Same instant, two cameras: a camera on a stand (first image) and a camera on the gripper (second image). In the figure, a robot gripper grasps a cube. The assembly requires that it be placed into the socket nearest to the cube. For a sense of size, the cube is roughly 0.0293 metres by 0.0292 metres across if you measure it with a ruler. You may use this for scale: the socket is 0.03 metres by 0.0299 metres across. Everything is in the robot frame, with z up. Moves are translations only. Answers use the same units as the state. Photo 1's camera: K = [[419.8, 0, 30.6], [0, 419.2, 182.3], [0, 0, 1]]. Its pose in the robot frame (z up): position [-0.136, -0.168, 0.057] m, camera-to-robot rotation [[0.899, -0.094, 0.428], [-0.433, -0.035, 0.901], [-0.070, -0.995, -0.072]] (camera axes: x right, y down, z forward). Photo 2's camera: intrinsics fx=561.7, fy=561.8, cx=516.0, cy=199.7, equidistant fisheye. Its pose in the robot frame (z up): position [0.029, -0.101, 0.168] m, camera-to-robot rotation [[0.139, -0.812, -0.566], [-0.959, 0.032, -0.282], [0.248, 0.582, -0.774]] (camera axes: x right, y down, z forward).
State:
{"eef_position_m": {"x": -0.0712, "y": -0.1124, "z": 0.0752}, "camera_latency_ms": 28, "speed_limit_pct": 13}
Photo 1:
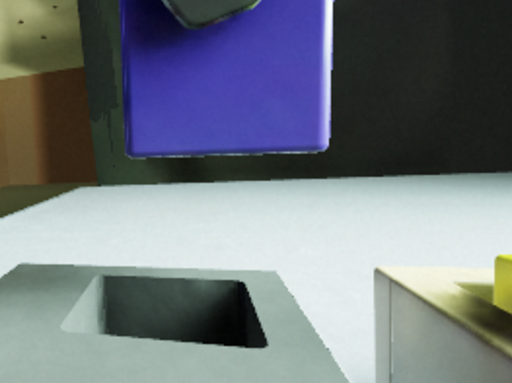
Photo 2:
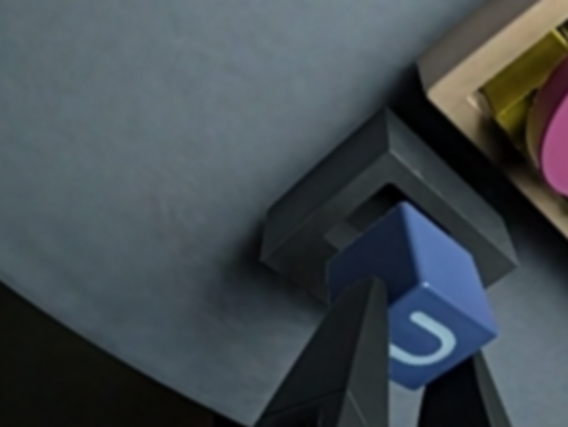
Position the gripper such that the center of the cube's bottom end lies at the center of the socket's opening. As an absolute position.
{"x": -0.0847, "y": -0.1112, "z": 0.0485}

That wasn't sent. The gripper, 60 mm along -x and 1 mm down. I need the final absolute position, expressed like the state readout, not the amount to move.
{"x": -0.1312, "y": -0.1124, "z": 0.0742}
